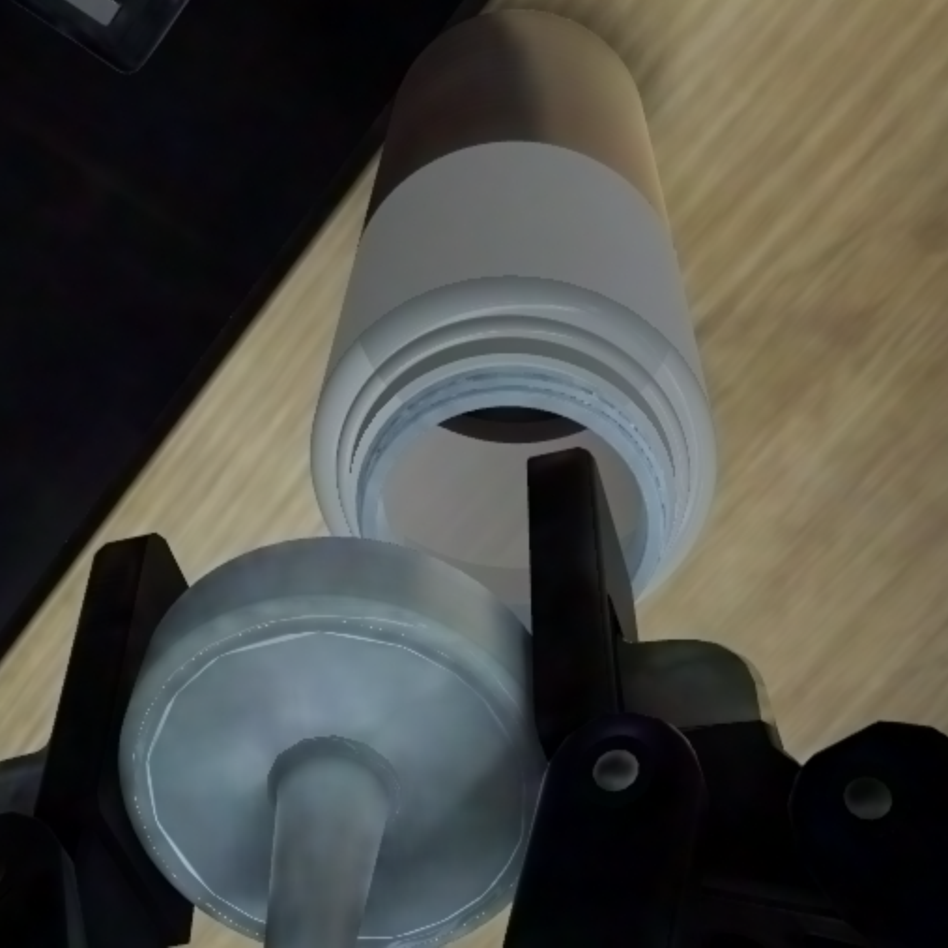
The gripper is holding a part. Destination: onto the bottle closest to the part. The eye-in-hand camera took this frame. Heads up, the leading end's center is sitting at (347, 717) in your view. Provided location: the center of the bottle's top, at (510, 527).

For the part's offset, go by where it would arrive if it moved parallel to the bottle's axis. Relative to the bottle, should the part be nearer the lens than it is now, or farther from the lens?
Nearer
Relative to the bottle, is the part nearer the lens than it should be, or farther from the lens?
Farther
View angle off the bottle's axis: 30.6°
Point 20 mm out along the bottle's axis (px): (508, 630)
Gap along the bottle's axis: 34.4 mm
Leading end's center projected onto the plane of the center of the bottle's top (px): (376, 529)
